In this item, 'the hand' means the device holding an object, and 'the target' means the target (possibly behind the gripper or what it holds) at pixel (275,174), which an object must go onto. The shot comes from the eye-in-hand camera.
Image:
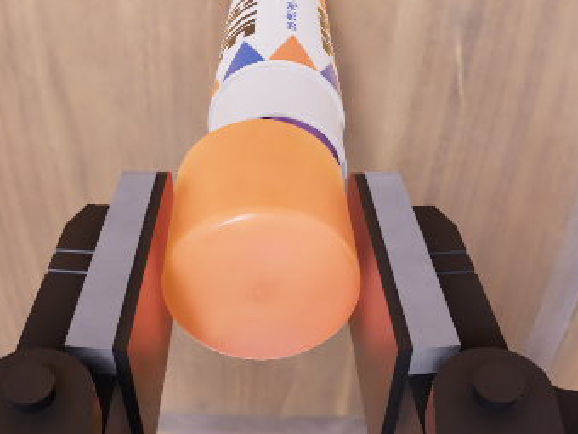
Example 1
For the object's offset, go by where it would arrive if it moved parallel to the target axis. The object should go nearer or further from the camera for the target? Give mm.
Further, 2.1 mm.
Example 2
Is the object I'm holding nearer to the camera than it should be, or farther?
It's nearer than it should be.
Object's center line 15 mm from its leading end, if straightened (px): [257, 255]
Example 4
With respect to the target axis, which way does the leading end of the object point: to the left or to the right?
Left
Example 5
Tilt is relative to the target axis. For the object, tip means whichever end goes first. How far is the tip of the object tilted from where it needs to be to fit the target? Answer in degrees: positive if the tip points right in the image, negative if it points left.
-2.0°
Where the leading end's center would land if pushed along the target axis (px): [261, 163]
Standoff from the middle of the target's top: 9.0 mm
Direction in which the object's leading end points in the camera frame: [-0.05, -0.40, 0.91]
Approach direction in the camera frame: [-0.01, -0.47, 0.88]
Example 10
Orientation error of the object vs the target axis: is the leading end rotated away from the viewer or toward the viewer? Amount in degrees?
4.1 degrees away
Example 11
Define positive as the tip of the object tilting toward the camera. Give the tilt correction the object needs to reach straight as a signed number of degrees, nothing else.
4.1
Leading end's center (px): [259, 194]
